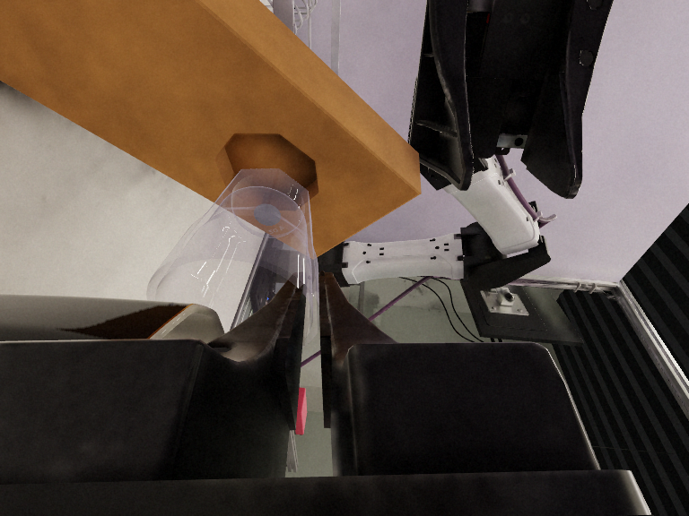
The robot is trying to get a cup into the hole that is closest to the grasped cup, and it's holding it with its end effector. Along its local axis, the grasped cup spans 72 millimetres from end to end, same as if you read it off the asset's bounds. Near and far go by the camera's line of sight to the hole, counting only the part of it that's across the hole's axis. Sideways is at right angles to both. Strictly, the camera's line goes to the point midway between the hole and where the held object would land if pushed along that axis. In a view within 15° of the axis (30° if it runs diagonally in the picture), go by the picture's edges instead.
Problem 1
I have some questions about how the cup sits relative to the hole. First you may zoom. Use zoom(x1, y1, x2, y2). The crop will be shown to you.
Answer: zoom(120, 60, 470, 410)
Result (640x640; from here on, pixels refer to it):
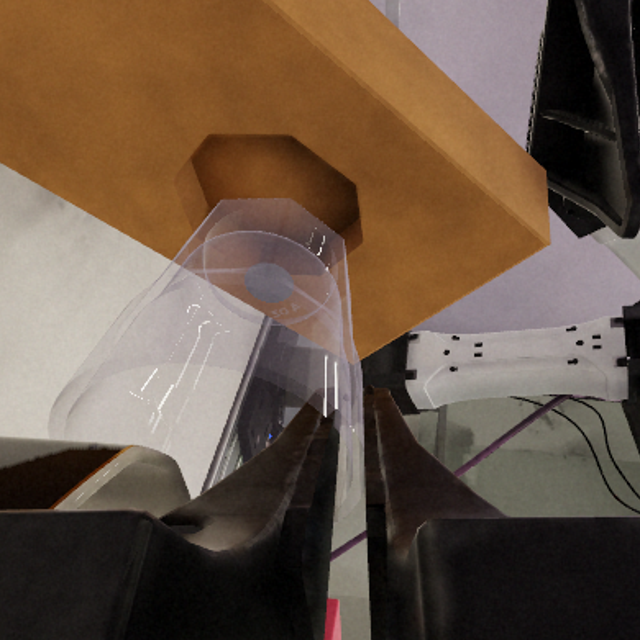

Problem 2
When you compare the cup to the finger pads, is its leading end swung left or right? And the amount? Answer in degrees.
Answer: right, 2°

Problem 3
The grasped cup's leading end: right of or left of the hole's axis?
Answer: right

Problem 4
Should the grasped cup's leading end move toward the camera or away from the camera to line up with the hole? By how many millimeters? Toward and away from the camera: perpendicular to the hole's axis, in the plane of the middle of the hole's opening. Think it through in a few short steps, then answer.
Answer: Leading end at (270, 267), hole at (271, 212)
Gap along the axis ≈ 7.3 mm
Pushed straight in, it lands at (276, 249)
Its miss has a component of 33.2 px away from the camera
Scale that way ≈ 2.47 px/mm
Offset = 33.2 / 2.47 = 13.4 mm
Final answer: toward, 13.4 mm

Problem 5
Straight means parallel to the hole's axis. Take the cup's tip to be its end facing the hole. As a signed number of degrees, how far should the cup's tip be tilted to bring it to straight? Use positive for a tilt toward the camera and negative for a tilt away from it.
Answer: +12°

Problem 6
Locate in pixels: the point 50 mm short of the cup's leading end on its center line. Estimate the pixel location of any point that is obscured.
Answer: (234, 390)

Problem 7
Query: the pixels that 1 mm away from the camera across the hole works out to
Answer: 2.6

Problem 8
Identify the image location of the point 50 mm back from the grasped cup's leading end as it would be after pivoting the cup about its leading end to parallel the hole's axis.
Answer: (228, 415)

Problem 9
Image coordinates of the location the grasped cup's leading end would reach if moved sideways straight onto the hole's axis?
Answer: (265, 230)
